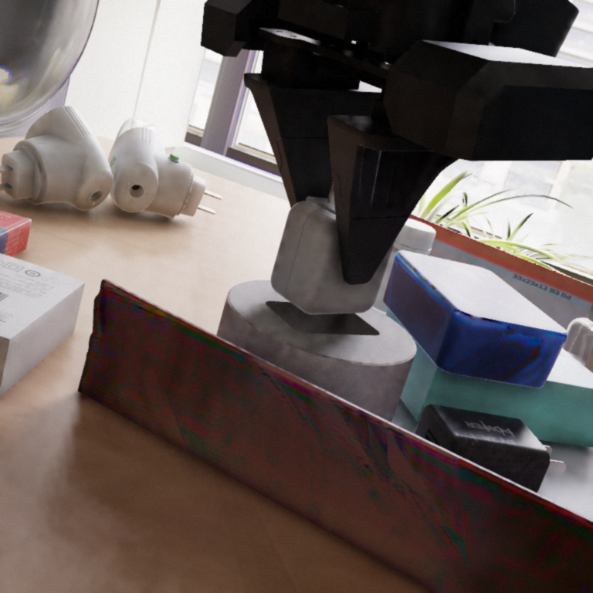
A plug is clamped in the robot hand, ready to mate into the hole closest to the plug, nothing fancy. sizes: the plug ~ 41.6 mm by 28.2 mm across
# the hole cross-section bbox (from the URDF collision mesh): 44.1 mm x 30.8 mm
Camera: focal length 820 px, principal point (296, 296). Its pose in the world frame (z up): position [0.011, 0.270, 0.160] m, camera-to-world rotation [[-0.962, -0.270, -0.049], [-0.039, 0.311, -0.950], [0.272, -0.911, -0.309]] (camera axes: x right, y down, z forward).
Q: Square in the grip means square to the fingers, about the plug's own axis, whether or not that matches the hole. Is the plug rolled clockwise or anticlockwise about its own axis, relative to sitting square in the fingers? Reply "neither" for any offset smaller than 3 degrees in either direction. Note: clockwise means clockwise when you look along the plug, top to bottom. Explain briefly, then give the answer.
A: Across its bottom, its midline runs from (301, 290) to (338, 316)
Square in the fingers, that would run from (304, 290) to (335, 316)
So it's rolled about 8° anticlockwise
=> anticlockwise
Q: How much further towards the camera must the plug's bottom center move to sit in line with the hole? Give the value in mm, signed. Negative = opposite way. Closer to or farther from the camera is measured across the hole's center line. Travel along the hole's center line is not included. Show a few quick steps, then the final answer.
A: Bottom at (319, 303), hole at (322, 318)
Gap along the axis ≈ 3.4 mm
Pushed straight in, it lands at (317, 310)
Its miss has a component of 5.7 px further from the camera
Scale that way ≈ 0.76 px/mm
Offset = 5.7 / 0.76 = 7.5 mm
=> +7.5
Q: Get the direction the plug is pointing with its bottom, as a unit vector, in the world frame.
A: [-0.01, -0.01, -1.00]
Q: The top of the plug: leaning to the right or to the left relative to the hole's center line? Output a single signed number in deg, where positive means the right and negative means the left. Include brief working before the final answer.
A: Bottom at (319, 303)
20 mm back along its center line: (332, 259)
If it were straight, that would be at (332, 259)
The difference has a component of 0.2 px to the left
At about 2.39 px/mm, that's 0.2 / 2.39 = 0.1 mm
Its top leans asin(0.1 / 20) = 0° that way
=> 0
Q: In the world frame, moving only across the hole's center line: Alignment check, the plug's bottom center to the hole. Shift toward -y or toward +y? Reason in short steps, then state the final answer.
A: Move to the right ≈ 3.3 mm, along [-1.00, 0.09, 0.00]
Move further from the camera ≈ -7.5 mm, along [-0.09, -1.00, 0.00]
y: 3.3 × 0.09 + -7.5 × -1.0 = 7.8 mm
=> +y
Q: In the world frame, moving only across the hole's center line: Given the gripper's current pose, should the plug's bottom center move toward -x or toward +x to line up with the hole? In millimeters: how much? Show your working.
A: Move to the right ≈ 3.3 mm, along [-1.00, 0.09, 0.00]
Move further from the camera ≈ -7.5 mm, along [-0.09, -1.00, 0.00]
x: 3.3 × -1.0 + -7.5 × -0.09 = -2.6 mm
=> 2.6 mm -x
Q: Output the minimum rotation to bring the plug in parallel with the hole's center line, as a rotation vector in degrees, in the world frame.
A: [1, 0, 0]
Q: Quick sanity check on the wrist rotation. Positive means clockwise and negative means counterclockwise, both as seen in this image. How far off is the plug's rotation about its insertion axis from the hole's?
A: -7°
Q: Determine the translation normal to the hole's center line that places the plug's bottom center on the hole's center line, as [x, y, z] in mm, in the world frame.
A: [-2.6, 7.8, 0.0]
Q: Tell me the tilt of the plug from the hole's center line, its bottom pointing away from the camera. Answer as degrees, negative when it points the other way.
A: +1
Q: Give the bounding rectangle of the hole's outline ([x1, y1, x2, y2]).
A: [261, 300, 384, 335]
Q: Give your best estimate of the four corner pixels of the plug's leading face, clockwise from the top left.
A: (269, 291), (331, 290), (368, 315), (306, 317)
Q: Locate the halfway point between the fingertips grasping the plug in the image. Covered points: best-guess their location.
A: (331, 266)
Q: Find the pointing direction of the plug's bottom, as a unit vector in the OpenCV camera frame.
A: [-0.27, 0.91, 0.32]
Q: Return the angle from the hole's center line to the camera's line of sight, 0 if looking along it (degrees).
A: 71
